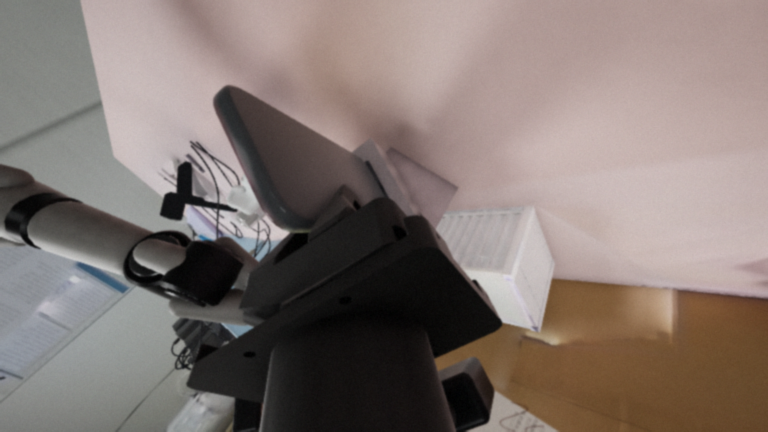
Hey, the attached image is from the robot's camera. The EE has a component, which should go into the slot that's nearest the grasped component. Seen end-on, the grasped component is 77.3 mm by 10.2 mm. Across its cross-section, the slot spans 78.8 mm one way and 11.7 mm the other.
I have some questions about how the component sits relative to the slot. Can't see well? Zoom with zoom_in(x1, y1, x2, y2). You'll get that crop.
zoom_in(170, 20, 470, 320)
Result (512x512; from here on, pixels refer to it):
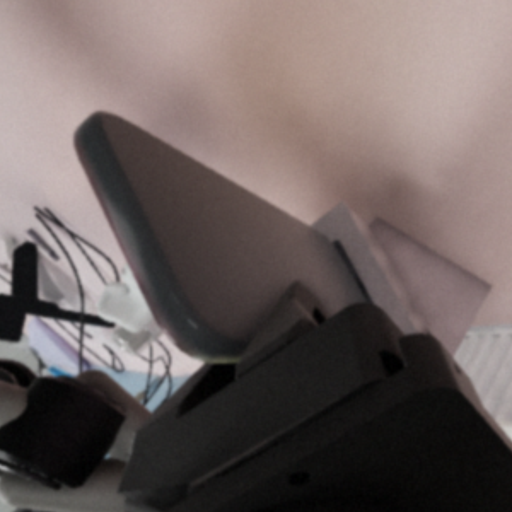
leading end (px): (354, 294)
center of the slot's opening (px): (357, 293)
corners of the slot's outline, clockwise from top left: (323, 249), (338, 238), (395, 343), (378, 354)
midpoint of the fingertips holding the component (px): (292, 301)
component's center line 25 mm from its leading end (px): (338, 289)
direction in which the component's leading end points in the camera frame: [0.32, 0.03, 0.95]
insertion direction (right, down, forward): [0.40, 0.19, 0.90]
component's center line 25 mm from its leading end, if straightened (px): (335, 282)
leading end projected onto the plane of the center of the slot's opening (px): (358, 297)
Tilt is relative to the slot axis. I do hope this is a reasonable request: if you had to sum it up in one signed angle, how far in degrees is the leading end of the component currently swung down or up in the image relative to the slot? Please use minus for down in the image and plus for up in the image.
+10°
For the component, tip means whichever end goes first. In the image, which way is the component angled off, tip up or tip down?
Tip up
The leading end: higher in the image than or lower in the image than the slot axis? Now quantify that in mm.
2.7 mm lower
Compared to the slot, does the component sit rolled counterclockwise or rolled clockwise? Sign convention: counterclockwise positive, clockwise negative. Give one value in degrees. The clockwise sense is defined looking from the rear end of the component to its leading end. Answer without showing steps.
-1
